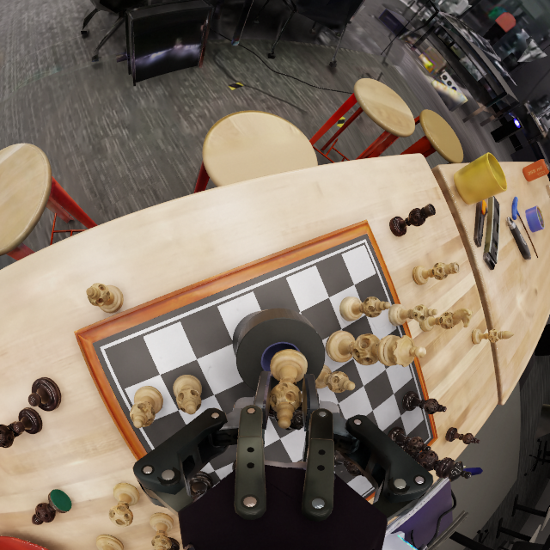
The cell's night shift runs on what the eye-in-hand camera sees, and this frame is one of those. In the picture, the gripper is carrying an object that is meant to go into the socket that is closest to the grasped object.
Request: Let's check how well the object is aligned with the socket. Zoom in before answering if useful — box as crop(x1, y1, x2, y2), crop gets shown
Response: crop(220, 320, 360, 460)
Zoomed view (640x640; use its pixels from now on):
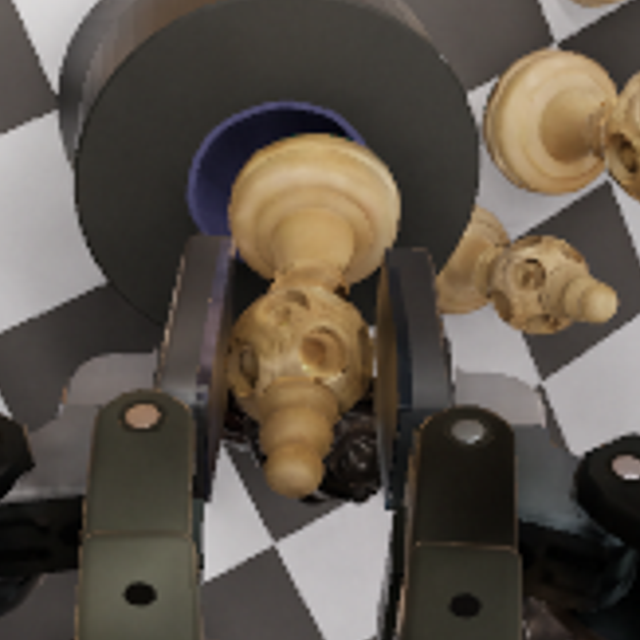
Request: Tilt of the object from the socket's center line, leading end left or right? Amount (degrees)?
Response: right, 11°
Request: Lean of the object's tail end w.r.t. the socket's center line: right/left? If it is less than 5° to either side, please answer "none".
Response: left
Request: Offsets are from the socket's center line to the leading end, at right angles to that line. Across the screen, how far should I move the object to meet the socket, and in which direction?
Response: 5 mm to the left
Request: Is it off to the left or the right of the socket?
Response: right
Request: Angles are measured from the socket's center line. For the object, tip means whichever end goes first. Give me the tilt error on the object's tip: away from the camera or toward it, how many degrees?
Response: Toward the camera, 4°
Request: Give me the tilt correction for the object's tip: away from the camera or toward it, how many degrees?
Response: Away from the camera, 4°
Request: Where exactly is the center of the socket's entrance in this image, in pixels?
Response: (280, 186)
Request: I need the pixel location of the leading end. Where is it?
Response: (314, 201)
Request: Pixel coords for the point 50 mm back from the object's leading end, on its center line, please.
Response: (303, 395)
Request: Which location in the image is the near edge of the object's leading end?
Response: (294, 131)
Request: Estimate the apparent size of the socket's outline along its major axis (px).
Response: 174 px
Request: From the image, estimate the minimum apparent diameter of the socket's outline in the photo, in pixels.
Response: 150 px
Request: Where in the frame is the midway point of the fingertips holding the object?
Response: (305, 293)
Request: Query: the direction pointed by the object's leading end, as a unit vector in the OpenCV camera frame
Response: [0.07, -0.26, 0.96]
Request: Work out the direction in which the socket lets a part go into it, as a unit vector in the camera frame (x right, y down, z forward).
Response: [-0.09, -0.14, 0.99]
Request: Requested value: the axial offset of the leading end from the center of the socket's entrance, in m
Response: 0.007 m
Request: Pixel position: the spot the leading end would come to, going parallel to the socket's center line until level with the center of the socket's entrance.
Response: (309, 183)
